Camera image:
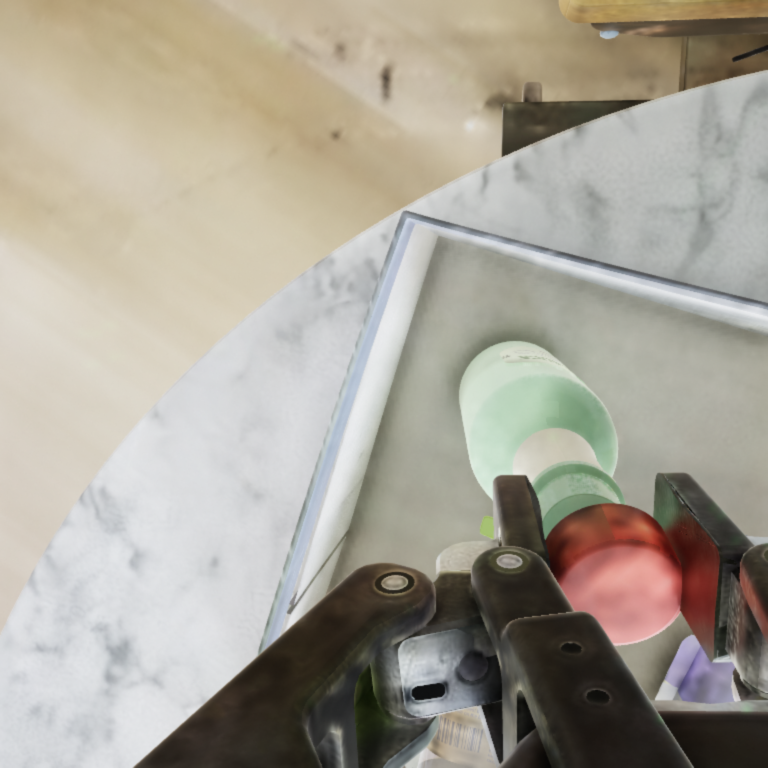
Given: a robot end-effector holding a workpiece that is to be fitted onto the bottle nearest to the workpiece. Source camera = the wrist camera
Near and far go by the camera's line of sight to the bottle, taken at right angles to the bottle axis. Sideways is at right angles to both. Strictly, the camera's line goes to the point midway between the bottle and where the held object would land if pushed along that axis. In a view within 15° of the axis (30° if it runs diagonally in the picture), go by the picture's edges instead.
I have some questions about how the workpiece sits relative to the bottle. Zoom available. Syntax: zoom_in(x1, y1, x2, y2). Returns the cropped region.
zoom_in(490, 430, 740, 680)
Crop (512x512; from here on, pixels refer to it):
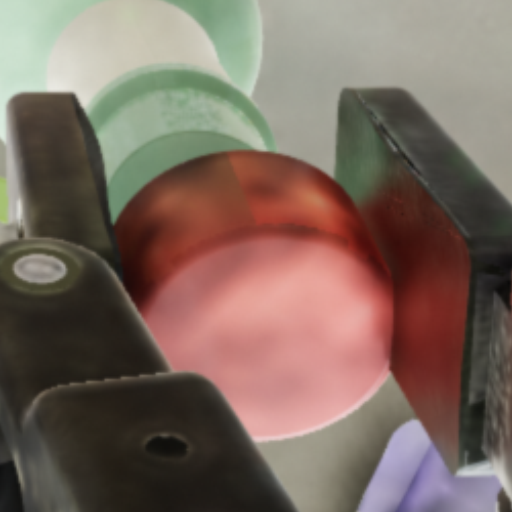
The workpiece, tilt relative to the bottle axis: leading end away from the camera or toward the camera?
toward
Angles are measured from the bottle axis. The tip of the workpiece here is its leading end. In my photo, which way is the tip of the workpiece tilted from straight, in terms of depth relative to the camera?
Toward the camera
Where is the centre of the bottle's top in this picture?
x=196, y=222
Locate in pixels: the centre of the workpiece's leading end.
x=234, y=257
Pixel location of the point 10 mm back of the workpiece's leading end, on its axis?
x=258, y=318
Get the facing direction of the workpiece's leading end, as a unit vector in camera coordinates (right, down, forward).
[0.03, -0.39, 0.92]
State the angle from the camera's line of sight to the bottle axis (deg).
20.5°
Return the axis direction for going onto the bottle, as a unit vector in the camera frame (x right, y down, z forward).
[0.13, -0.14, 0.98]
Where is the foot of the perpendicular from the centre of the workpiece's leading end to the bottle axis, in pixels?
x=211, y=263
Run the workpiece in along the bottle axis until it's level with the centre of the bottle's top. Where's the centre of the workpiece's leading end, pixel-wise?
x=217, y=217
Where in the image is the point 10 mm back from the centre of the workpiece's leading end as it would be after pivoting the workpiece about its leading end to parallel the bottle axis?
x=250, y=294
